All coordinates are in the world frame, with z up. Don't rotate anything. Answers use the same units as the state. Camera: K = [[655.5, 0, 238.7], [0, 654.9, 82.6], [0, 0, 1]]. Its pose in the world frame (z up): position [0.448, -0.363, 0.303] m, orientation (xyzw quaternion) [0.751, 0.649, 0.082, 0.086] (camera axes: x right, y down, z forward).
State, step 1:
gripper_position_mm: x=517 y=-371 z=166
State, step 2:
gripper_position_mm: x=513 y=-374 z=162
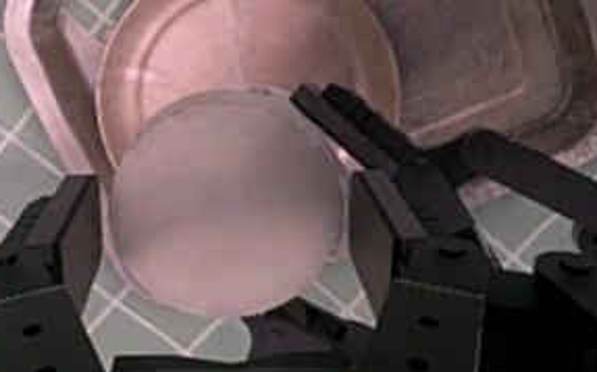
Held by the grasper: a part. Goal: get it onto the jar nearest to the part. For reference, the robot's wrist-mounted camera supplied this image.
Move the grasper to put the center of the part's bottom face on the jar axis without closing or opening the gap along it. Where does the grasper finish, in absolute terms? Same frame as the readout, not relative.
x=523 y=-368 z=162
